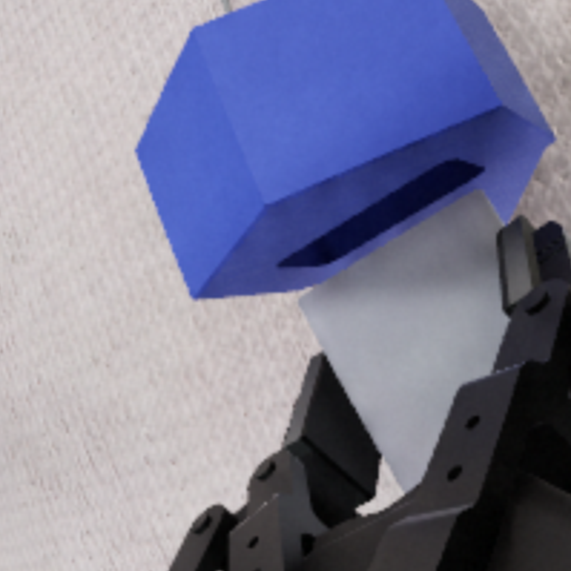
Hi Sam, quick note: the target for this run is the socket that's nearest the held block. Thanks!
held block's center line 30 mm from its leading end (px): [461, 363]

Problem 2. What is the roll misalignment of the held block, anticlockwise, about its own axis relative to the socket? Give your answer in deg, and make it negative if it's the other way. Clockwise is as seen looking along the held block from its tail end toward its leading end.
-16
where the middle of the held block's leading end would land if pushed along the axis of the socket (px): [381, 221]

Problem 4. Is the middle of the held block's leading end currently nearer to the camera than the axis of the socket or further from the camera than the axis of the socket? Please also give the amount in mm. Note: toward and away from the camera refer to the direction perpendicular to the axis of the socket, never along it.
Can't tell exactly from this view: somewhere between 1.0 mm nearer and 11.0 mm further. A closer look or another angle would help.
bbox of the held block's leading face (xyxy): [291, 185, 490, 312]

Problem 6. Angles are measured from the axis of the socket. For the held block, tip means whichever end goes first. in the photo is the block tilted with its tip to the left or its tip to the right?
left
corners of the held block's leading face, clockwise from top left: [291, 301], [481, 185], [490, 211], [325, 312]
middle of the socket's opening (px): [381, 217]

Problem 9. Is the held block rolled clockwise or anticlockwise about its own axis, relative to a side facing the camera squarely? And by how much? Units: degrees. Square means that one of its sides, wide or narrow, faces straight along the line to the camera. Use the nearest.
anticlockwise, 5°

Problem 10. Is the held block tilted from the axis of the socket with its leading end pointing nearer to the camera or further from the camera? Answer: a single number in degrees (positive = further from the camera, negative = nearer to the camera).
3

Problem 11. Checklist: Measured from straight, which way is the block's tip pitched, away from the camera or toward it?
The tip is pitched 3° away from the camera.

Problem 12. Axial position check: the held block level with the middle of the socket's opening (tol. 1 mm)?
no
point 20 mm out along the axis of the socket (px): [418, 294]
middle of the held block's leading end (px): [396, 254]
